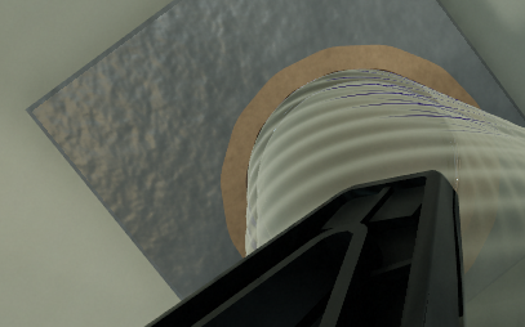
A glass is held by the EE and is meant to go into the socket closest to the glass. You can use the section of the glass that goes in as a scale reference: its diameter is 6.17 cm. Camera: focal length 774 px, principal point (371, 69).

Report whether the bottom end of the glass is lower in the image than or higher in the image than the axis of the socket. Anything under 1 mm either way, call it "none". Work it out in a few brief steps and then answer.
Leading end at (356, 173), socket at (363, 184)
Gap along the axis ≈ 5.6 mm
Pushed straight in, it lands at (354, 170)
Its miss has a component of 14.1 px up in the image
Scale that way ≈ 3.66 px/mm
Offset = 14.1 / 3.66 = 3.9 mm
Answer: Higher
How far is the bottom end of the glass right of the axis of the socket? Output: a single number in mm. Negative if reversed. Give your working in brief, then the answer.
Leading end at (356, 173), socket at (363, 184)
Gap along the axis ≈ 5.6 mm
Pushed straight in, it lands at (354, 170)
Its miss has a component of 8.6 px left
Scale that way ≈ 3.68 px/mm
Offset = 8.6 / 3.68 = 2.3 mm
Answer: -2.3
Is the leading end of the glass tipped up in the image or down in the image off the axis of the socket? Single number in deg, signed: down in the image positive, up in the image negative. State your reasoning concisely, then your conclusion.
Leading end at (356, 173)
10 mm back along its center line: (365, 187)
If it were straight, that would be at (360, 180)
The difference has a component of 6.5 px down in the image
At about 3.95 px/mm, that's 6.5 / 3.95 = 1.6 mm
Its tail end leans asin(1.6 / 10) = 9° that way, so its leading end points up in the image
Answer: -9
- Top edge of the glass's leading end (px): (360, 67)
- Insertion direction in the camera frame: [-0.11, -0.04, 0.99]
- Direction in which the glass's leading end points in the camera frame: [-0.23, -0.20, 0.95]
